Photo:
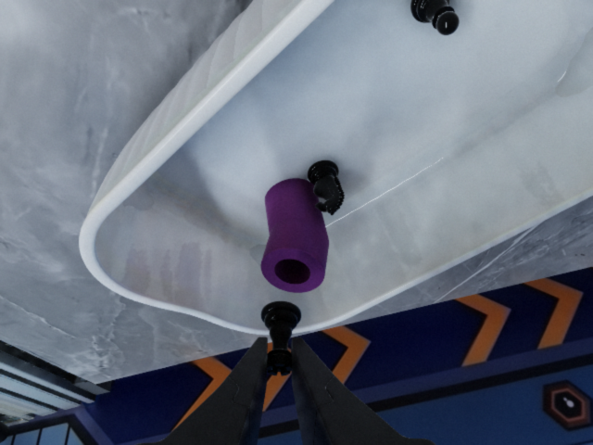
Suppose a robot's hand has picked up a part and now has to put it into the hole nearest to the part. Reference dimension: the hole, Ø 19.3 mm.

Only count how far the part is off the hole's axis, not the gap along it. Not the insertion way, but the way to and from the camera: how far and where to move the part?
7.0 mm farther from the camera

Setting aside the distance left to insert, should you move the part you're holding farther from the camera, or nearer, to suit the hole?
Farther

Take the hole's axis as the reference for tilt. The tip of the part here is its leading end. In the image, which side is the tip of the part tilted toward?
Left

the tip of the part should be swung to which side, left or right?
right
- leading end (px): (281, 311)
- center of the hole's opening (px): (292, 271)
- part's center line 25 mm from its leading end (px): (279, 362)
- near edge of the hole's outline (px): (295, 259)
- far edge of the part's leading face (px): (278, 323)
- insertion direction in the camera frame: [0.15, -0.65, 0.75]
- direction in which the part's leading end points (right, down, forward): [0.00, -0.68, 0.73]
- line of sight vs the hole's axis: 48°
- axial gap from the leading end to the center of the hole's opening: 31.5 mm
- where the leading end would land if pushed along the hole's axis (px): (292, 262)
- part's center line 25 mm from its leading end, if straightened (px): (270, 360)
